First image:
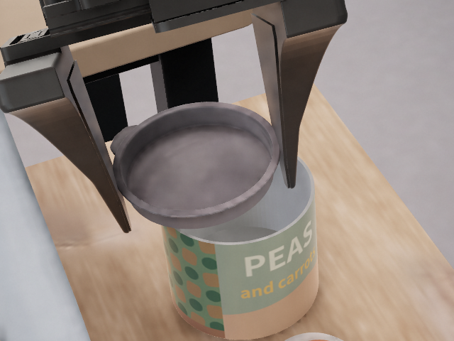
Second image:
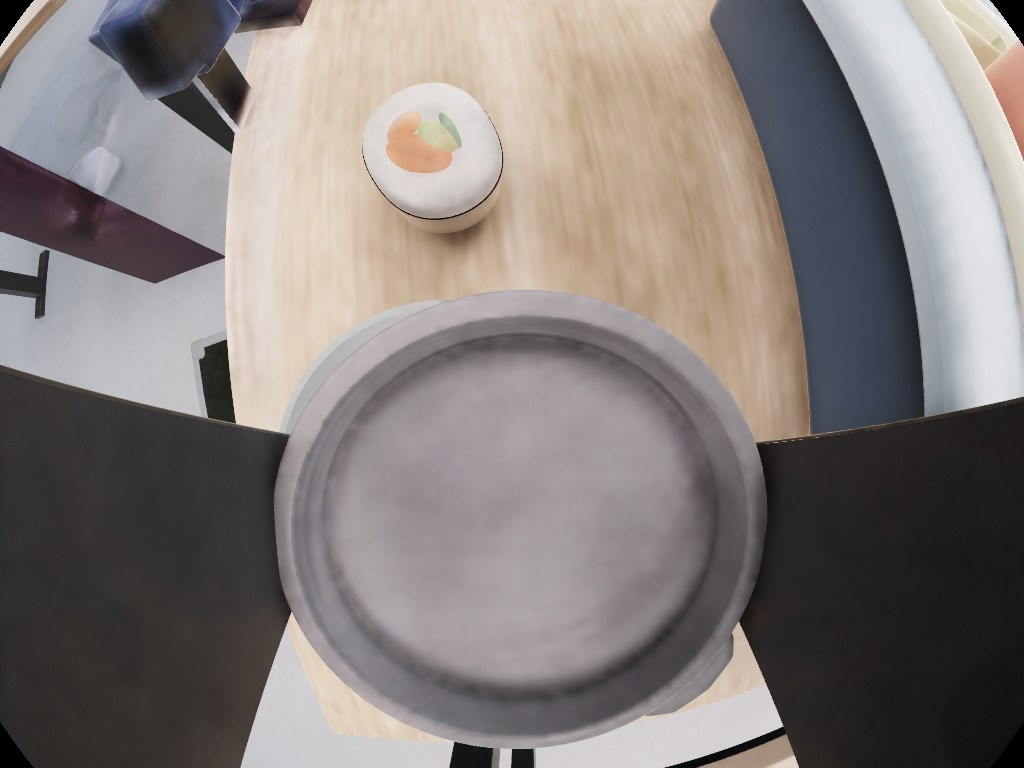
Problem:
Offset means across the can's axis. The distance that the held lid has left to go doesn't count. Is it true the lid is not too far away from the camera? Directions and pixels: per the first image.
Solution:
No

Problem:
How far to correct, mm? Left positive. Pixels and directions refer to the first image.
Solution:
-13.3 mm

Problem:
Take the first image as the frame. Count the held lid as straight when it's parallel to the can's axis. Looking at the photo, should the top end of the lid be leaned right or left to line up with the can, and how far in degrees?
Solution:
Right, 3°
